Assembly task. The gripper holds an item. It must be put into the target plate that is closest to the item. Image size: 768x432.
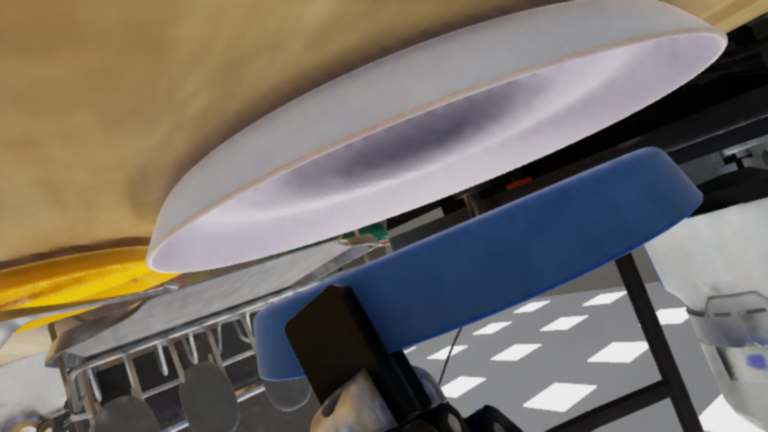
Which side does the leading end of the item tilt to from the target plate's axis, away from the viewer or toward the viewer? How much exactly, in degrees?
1° toward

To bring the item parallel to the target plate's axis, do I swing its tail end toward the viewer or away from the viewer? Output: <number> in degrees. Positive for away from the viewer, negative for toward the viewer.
-1

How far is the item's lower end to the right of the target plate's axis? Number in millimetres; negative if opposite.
-0.2

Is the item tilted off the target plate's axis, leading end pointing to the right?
No

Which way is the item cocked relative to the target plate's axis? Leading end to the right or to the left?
Left

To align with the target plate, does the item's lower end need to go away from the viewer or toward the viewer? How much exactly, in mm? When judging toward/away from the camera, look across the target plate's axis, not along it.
Hard to tell from this view: somewhere between 5.0 mm away and 22.0 mm away. A closer look or another angle would help.

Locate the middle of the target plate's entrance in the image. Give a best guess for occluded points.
(425, 180)

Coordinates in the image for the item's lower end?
(444, 230)

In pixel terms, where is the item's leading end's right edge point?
(633, 150)

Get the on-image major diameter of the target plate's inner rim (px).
606

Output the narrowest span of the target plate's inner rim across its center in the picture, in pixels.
85

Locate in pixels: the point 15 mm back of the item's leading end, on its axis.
(457, 262)

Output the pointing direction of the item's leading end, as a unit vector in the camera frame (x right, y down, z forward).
[-0.39, -0.92, 0.07]

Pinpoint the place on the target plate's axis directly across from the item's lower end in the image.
(444, 230)

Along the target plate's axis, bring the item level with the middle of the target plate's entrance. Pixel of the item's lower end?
(424, 177)
